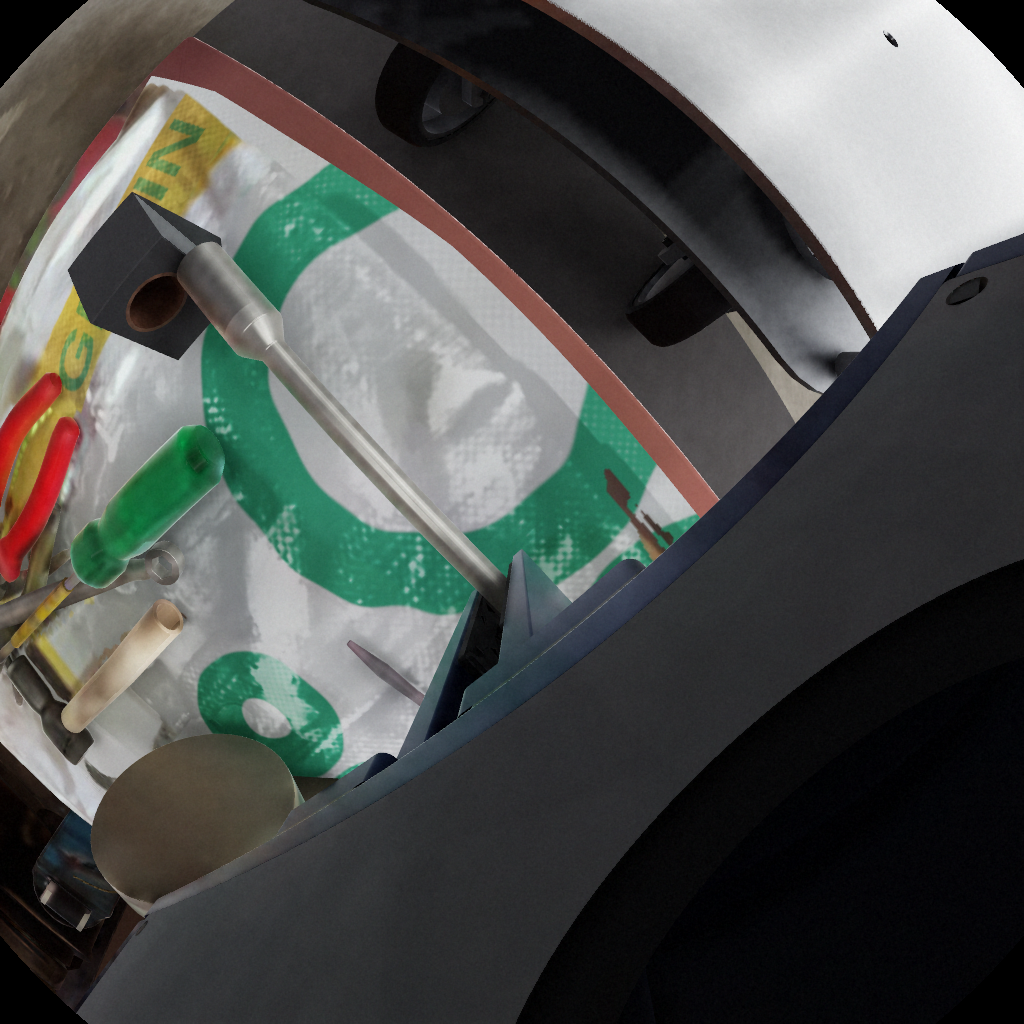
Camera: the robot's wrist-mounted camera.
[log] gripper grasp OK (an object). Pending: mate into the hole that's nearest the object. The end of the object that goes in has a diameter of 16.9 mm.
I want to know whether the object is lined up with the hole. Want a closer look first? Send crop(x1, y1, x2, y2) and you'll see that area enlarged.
crop(60, 210, 290, 440)
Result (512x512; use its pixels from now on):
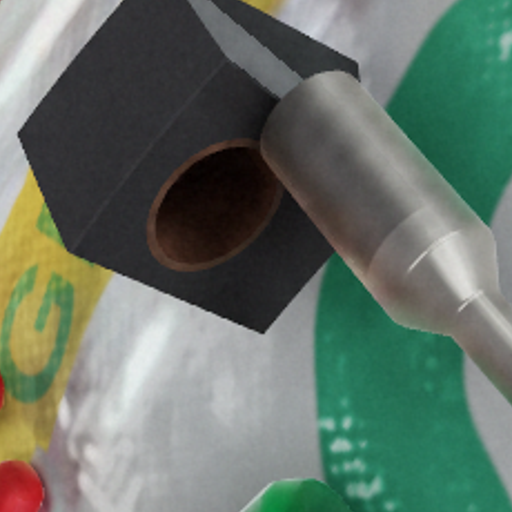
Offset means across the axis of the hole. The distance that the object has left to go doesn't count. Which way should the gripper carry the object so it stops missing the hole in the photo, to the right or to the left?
It should carry it to the left.
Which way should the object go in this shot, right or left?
It should go left.
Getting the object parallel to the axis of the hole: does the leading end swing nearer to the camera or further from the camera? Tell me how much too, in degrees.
Further, 6 degrees
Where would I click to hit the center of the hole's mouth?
(216, 206)
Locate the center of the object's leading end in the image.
(309, 118)
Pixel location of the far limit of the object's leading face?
(326, 148)
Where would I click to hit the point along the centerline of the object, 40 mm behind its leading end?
(459, 296)
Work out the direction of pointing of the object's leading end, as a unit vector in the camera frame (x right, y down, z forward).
[-0.67, -0.72, -0.16]
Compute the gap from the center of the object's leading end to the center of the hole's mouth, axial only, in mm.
2.9 mm
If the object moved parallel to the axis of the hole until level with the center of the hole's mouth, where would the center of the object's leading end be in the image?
(302, 108)
